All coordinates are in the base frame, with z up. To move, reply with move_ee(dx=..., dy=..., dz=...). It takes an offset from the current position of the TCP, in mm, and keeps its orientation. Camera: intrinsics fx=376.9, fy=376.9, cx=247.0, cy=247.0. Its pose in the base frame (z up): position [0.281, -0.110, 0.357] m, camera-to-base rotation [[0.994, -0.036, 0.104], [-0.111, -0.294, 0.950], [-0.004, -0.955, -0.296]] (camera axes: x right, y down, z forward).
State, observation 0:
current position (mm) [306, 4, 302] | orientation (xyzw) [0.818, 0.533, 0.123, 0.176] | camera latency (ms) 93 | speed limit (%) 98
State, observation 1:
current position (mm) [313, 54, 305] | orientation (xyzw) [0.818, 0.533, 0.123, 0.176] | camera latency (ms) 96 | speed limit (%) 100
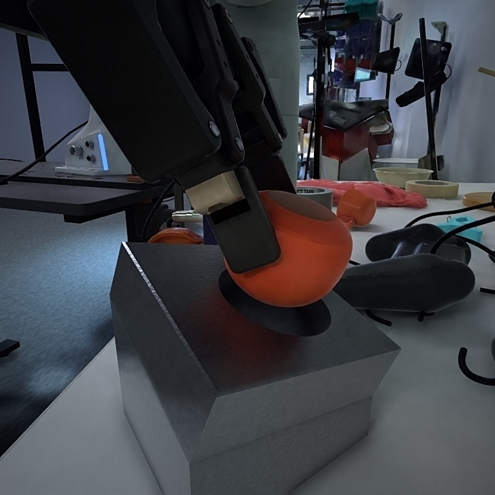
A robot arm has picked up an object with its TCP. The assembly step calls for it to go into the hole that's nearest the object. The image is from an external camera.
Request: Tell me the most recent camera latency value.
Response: 96 ms

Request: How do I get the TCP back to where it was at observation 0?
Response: move_ee(dx=-7, dy=-50, dz=-3)

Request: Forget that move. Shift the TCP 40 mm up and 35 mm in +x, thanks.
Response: move_ee(dx=35, dy=0, dz=40)
